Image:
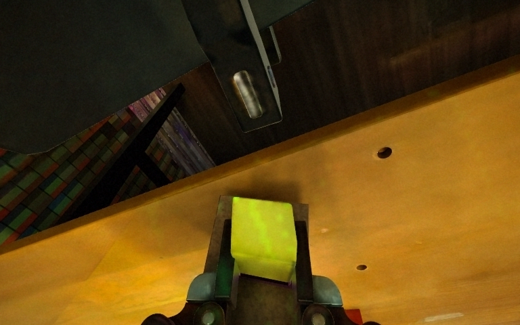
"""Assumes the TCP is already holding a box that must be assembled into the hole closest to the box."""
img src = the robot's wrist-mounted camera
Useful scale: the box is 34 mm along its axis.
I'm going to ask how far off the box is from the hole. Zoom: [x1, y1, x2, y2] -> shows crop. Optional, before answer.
[190, 180, 310, 300]
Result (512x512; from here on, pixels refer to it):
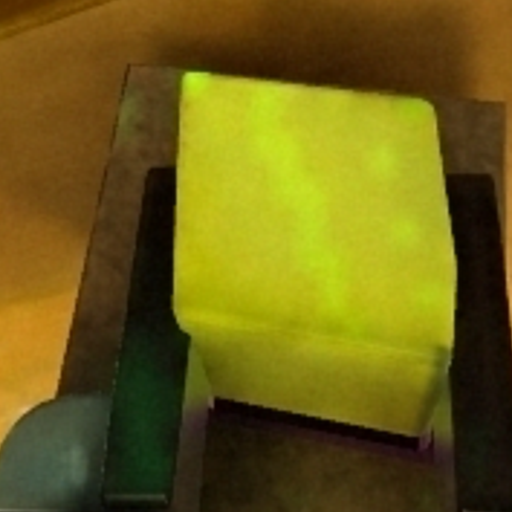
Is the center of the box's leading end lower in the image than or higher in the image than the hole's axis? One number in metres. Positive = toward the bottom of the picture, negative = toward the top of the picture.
+0.0003
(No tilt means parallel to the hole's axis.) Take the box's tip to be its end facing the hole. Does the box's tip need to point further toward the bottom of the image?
No
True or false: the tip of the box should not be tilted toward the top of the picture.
False
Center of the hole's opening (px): [314, 314]
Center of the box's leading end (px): [309, 304]
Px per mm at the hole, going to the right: 7.3
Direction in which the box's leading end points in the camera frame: [0.02, 0.59, 0.81]
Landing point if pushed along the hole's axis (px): [309, 316]
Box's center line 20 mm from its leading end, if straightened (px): [310, 263]
